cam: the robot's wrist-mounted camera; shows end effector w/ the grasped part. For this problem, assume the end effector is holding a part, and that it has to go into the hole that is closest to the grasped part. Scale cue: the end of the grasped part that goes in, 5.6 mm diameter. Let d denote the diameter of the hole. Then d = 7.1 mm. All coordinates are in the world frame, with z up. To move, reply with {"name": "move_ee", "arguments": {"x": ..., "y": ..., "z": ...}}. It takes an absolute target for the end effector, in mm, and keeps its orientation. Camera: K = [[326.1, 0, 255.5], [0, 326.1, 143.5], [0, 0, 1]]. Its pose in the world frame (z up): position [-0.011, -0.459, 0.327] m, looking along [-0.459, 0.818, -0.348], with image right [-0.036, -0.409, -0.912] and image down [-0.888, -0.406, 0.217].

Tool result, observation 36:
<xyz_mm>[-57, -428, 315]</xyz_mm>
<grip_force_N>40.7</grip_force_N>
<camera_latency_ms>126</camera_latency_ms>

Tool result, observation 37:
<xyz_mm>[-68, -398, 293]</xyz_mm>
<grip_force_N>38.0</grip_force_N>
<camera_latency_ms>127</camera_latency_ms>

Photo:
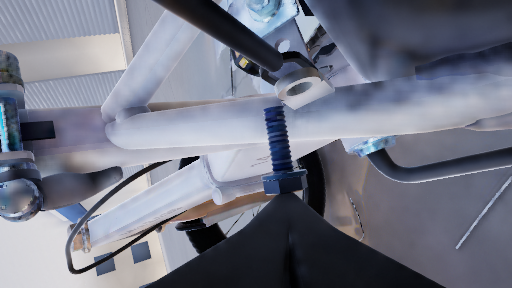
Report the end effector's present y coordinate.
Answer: -398
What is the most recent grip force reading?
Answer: 38.0 N
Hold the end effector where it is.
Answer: {"name": "move_ee", "arguments": {"x": -68, "y": -398, "z": 293}}
